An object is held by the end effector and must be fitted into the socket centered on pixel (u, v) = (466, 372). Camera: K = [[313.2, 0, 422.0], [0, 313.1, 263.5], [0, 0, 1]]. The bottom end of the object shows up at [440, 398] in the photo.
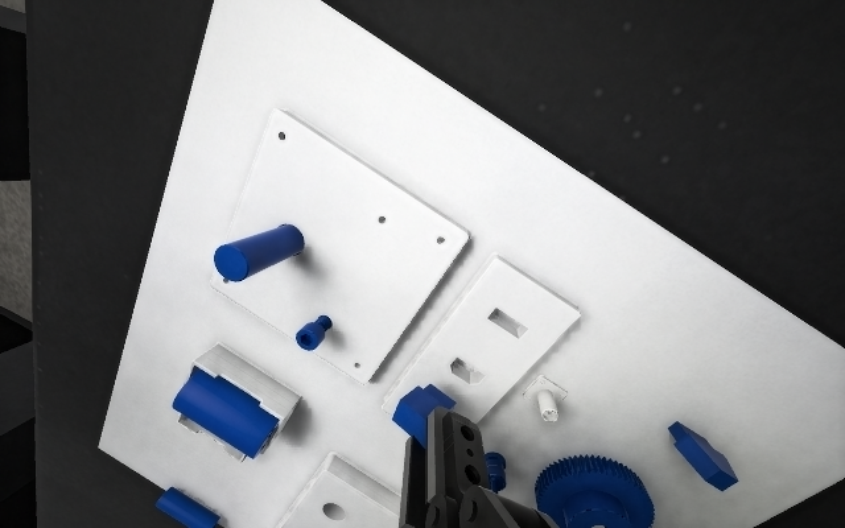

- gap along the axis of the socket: 13.5 mm
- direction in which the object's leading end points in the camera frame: [0.51, -0.06, 0.86]
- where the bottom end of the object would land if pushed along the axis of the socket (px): [443, 381]
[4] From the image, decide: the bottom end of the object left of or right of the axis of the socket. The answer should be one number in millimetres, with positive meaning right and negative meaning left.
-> -11.5
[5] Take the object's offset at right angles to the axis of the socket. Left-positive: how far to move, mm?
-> -11.5 mm
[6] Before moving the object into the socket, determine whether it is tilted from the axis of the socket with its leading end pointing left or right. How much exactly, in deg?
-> right, 21°
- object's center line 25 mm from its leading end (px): [414, 422]
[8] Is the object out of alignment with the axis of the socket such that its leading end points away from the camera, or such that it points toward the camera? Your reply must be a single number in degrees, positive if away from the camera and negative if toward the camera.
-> +11
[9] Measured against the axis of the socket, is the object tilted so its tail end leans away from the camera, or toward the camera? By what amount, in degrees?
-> toward, 11°
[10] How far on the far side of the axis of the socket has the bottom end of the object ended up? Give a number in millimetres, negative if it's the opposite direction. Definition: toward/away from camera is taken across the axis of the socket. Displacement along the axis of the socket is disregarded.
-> +8.4
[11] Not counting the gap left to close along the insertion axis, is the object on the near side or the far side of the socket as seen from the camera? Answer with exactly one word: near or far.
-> far
